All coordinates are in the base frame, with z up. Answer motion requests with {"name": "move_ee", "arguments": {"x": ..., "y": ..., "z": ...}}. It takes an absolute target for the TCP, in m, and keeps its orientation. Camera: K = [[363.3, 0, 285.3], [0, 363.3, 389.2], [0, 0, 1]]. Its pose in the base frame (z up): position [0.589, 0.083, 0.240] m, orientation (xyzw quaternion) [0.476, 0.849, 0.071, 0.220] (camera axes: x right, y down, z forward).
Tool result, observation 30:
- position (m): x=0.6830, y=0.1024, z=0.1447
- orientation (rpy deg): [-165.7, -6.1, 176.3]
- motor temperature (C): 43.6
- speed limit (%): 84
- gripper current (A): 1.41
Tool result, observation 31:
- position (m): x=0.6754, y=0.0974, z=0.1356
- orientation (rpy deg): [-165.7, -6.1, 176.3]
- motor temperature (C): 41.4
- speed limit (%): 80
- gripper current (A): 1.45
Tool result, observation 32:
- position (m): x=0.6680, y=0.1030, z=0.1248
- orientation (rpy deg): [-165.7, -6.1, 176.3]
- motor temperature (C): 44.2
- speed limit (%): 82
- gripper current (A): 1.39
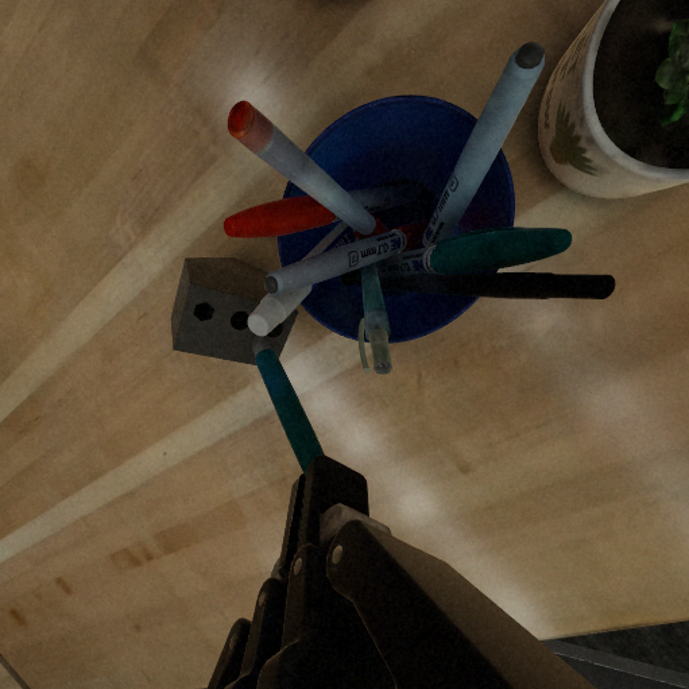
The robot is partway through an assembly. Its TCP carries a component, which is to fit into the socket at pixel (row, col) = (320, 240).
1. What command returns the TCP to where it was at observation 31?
{"name": "move_ee", "arguments": {"x": 0.6754, "y": 0.0974, "z": 0.1356}}
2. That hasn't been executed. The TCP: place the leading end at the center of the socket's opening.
{"name": "move_ee", "arguments": {"x": 0.6669, "y": 0.0911, "z": 0.1208}}
